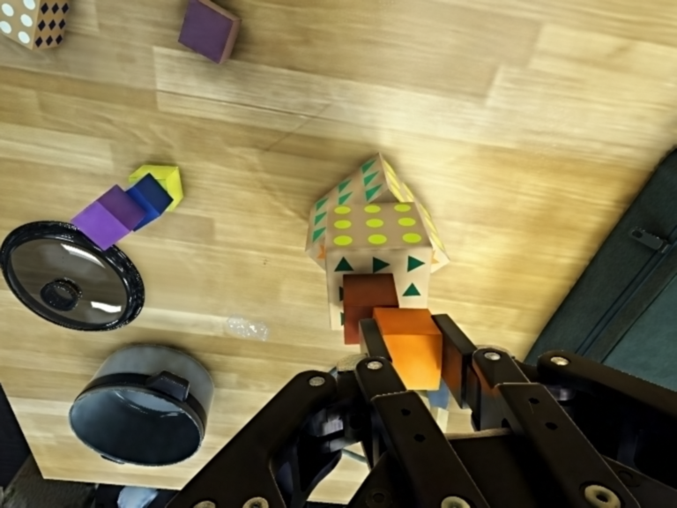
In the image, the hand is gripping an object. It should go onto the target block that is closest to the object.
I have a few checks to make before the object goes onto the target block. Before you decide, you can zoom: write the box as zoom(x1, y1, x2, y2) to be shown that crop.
zoom(320, 280, 490, 450)
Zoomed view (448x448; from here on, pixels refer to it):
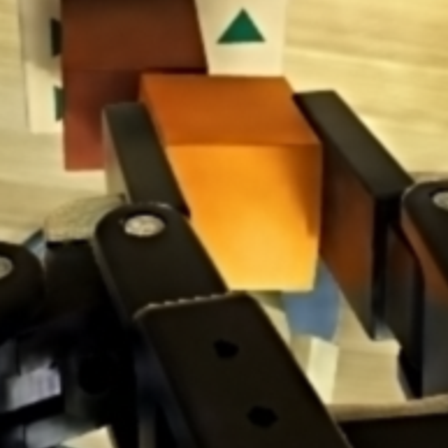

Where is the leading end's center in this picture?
(206, 140)

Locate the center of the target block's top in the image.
(134, 121)

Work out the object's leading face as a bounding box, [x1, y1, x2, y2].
[129, 72, 285, 205]

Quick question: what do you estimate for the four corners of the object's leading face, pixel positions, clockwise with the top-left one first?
(139, 72), (285, 74), (270, 205), (129, 204)

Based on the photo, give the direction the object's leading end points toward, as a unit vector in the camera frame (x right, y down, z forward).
[-0.06, -0.28, 0.96]

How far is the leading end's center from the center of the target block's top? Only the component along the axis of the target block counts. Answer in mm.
4.9 mm

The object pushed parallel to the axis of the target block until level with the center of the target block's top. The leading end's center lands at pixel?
(203, 121)

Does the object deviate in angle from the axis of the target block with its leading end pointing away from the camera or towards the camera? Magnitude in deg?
Away, 16 degrees

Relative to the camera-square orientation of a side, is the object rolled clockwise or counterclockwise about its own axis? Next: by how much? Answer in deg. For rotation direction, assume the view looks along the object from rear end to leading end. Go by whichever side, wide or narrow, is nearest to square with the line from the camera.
Clockwise, 26 degrees

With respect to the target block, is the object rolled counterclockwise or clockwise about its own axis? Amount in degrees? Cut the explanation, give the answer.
Clockwise, 5 degrees

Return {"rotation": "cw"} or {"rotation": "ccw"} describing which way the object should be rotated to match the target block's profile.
{"rotation": "ccw"}

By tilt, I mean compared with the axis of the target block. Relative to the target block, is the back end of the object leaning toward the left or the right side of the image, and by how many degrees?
Toward the right side, 6 degrees

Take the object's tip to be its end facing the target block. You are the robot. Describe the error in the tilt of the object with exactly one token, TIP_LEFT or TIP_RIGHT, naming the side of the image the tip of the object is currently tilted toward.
TIP_LEFT

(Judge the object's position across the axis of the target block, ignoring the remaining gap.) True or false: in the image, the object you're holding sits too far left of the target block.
False
